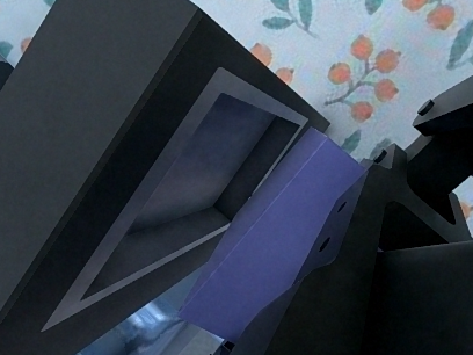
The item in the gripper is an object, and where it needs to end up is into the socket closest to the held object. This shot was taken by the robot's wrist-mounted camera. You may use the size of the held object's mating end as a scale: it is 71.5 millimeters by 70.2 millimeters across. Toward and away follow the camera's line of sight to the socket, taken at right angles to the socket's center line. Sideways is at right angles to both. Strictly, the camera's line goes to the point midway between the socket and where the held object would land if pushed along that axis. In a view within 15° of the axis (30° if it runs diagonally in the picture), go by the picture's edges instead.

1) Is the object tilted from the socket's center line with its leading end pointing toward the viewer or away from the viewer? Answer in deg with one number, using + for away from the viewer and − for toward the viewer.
-20
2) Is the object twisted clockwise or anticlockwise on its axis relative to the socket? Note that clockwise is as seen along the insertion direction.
clockwise
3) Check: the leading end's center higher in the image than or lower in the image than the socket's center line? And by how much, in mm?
higher, 8 mm
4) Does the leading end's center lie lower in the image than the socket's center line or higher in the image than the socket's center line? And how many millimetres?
higher, 8 mm
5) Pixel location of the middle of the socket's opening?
[228, 183]
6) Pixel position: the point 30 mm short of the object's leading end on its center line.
[315, 223]
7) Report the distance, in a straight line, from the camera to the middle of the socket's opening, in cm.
11.1 cm
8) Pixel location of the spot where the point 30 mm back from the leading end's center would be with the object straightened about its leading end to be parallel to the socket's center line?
[316, 229]
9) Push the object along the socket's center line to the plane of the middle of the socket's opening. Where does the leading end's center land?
[241, 168]
